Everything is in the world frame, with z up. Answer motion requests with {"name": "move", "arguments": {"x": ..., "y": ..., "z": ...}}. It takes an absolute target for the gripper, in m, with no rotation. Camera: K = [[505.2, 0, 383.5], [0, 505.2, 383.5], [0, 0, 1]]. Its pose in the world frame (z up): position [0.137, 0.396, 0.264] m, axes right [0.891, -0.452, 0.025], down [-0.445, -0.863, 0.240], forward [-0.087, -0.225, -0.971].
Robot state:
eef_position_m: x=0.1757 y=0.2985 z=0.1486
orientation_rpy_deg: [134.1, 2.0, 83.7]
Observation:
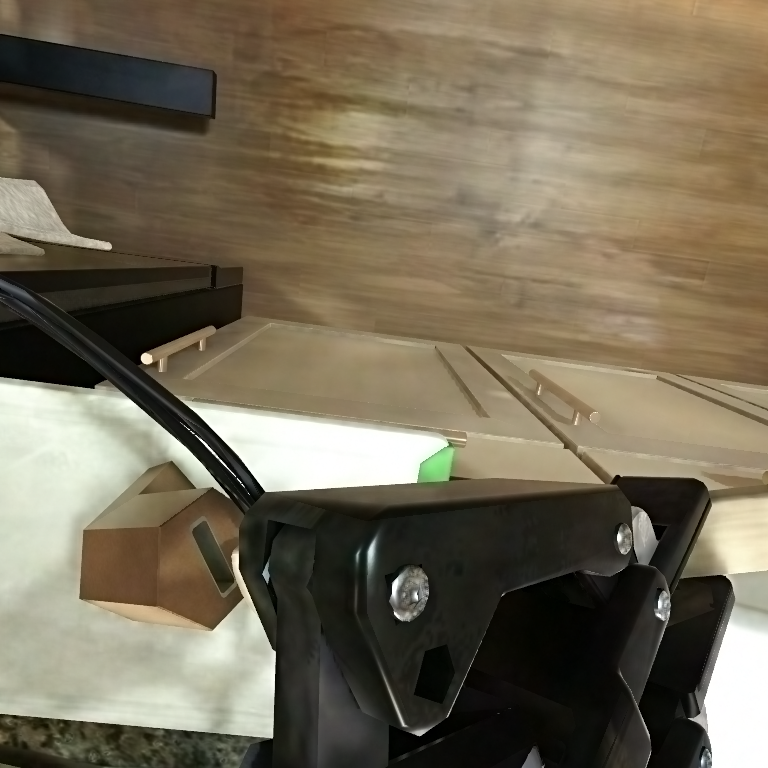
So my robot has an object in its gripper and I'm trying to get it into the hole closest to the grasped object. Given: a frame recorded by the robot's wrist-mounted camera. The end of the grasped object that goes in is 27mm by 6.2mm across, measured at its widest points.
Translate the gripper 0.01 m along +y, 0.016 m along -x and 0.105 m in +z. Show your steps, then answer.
Now at x=0.1757 y=0.2985 z=0.1486
Move by x=-0.0160 y=0.0100 z=0.1050
x: 0.1757 - 0.0160 = 0.1597
y: 0.2985 + 0.0100 = 0.3085
z: 0.1486 + 0.1050 = 0.2536
So: {"name": "move", "arguments": {"x": 0.1597, "y": 0.3085, "z": 0.2536}}
